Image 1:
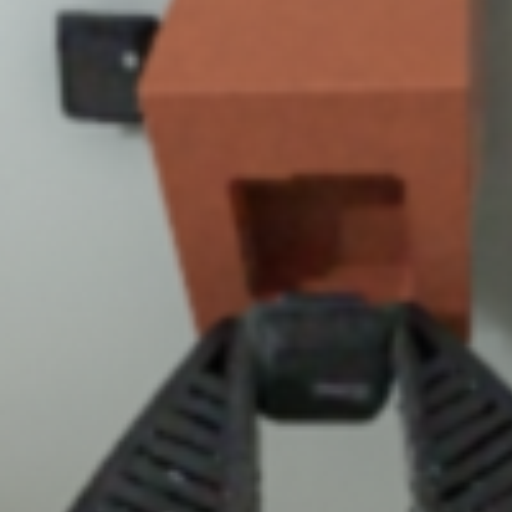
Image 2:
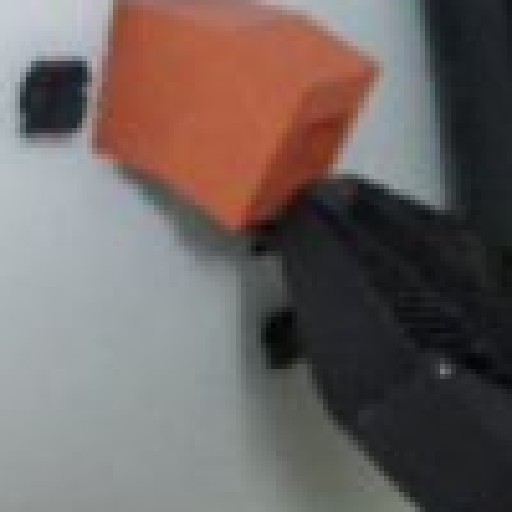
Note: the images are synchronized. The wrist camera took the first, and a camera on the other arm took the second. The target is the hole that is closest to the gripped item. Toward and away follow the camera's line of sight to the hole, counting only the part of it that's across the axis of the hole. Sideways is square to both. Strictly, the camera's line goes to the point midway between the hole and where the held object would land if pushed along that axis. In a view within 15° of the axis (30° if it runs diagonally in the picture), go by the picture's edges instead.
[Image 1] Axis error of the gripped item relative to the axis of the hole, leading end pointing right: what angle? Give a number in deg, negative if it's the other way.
-8
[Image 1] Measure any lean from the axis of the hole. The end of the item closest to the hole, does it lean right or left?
It leans left.
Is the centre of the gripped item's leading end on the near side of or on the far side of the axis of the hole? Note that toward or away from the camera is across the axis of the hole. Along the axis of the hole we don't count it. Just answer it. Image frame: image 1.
Far side
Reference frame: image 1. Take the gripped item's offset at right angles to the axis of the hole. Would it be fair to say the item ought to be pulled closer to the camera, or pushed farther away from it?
pulled
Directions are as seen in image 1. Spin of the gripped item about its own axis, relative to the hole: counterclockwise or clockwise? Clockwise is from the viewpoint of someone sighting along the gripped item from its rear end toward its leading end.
Clockwise
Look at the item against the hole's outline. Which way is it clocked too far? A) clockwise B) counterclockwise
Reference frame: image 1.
A
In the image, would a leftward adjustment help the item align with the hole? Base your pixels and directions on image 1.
Yes
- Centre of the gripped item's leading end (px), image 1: (320, 321)
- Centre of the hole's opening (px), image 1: (322, 242)
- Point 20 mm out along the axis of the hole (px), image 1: (303, 374)
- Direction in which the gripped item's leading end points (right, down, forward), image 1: [-0.05, -0.64, 0.77]
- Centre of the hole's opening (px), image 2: (308, 154)
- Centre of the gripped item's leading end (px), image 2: (299, 197)
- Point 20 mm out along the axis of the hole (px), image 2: (374, 199)
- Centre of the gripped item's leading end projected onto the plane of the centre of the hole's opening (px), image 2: (288, 190)
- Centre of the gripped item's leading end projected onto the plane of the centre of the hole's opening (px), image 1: (323, 302)
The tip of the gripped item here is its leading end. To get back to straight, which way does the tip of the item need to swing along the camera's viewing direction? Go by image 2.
Away from the camera
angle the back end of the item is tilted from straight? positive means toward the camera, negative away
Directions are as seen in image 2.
-8°
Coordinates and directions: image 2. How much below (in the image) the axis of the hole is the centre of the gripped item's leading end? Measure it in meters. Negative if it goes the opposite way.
0.0096
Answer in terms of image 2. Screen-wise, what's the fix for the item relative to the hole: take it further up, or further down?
Take it further up on the screen.
